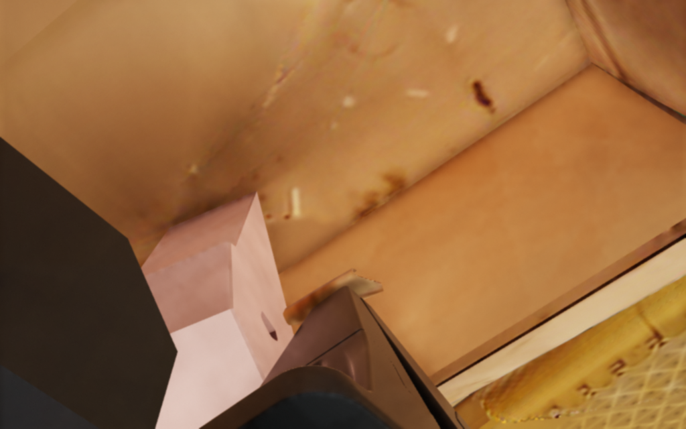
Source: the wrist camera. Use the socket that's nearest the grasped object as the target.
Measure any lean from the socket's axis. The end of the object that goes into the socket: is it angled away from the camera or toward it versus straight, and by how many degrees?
Away from the camera, 6°
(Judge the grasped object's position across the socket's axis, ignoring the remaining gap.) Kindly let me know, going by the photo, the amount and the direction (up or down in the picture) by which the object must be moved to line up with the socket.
Down, 0.8 mm
